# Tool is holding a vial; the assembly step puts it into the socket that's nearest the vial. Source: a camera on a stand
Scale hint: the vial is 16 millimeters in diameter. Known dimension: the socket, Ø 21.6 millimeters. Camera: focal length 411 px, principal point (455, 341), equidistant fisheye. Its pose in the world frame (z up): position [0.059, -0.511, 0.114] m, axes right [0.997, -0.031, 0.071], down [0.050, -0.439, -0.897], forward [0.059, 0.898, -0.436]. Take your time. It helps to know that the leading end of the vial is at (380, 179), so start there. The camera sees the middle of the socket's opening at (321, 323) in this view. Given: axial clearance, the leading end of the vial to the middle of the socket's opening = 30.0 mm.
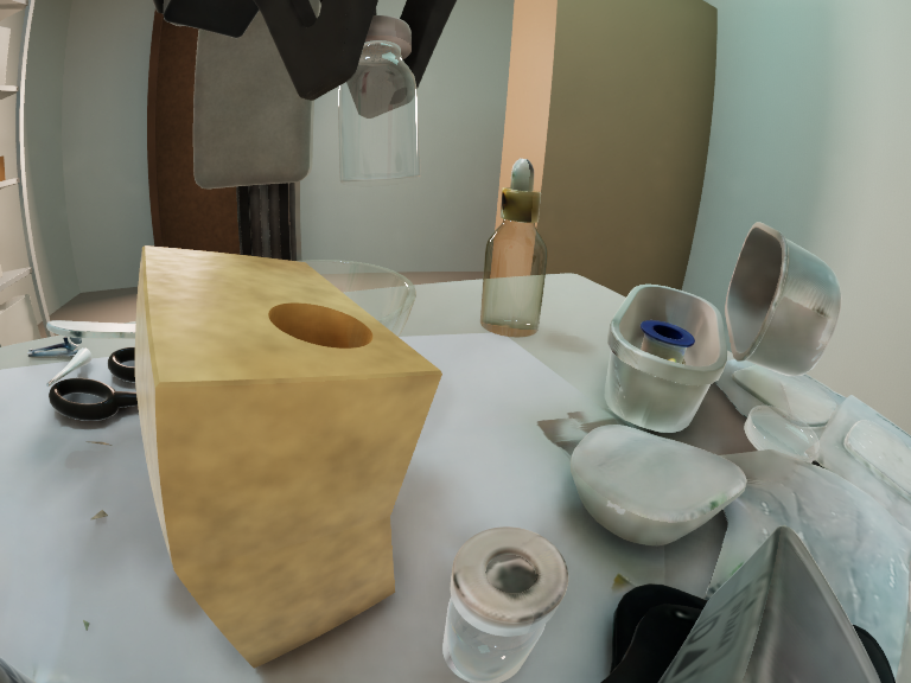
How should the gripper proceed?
Tilt the vial's rear end 20.2 degrees right and 11.4 degrees toward the camera, pivoting on its leading end. Shift the vial 3.4 mm left and 5.9 mm toward the camera. Then slide it straight in.
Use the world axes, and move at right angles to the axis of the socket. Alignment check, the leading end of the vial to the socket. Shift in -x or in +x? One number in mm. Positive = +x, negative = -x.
-2.3
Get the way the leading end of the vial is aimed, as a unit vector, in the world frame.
[0.11, -0.24, -0.96]
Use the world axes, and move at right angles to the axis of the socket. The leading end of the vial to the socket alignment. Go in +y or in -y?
-y
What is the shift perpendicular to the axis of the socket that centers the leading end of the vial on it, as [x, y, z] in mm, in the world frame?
[-2.3, -6.2, 1.4]
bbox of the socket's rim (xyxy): [268, 302, 373, 348]
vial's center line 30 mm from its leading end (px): (377, 47)
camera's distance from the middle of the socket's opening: 8.3 cm
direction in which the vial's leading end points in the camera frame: [0.05, 0.98, 0.21]
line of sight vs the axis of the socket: 69.5 degrees
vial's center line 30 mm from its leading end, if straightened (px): (431, 45)
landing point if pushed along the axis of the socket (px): (339, 318)
